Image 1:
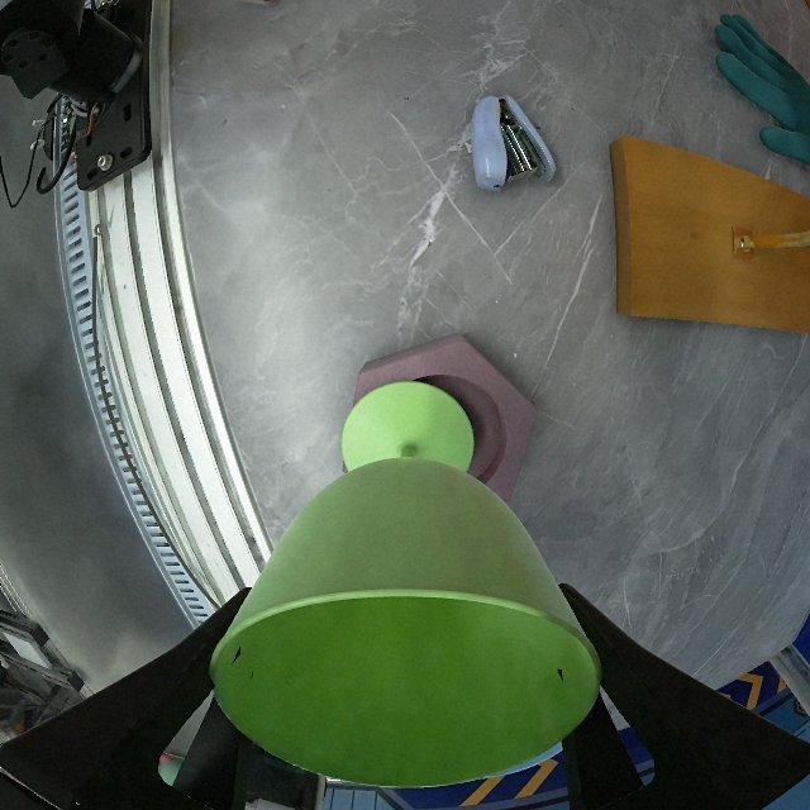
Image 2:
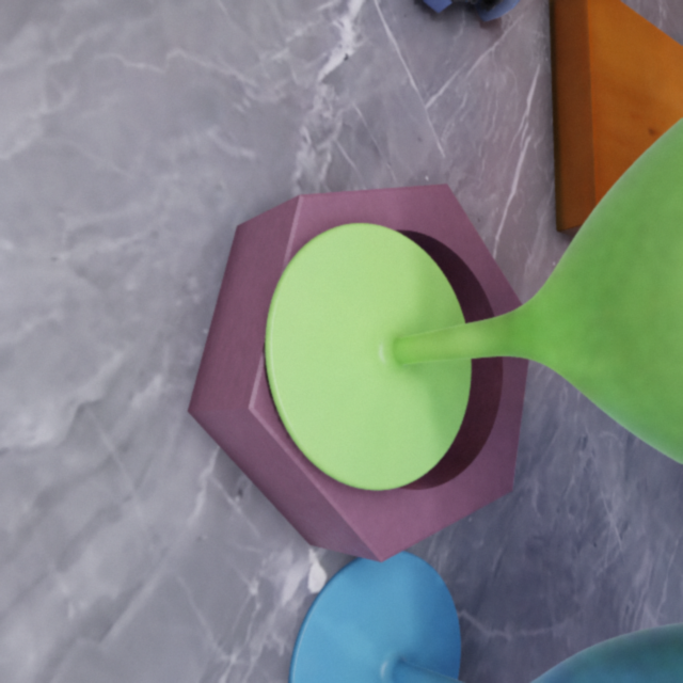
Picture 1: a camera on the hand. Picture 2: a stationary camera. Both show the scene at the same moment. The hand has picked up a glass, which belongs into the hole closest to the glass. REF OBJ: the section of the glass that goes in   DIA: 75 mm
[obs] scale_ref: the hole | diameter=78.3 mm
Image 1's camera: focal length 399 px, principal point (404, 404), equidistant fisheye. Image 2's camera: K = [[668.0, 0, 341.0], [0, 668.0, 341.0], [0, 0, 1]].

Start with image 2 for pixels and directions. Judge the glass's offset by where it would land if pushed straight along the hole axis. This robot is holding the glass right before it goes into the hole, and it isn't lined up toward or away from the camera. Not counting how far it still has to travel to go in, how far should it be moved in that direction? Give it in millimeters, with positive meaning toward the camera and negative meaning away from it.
-18 mm

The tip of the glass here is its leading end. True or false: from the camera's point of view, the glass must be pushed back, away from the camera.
True

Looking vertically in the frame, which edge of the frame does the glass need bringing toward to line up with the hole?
The bottom edge
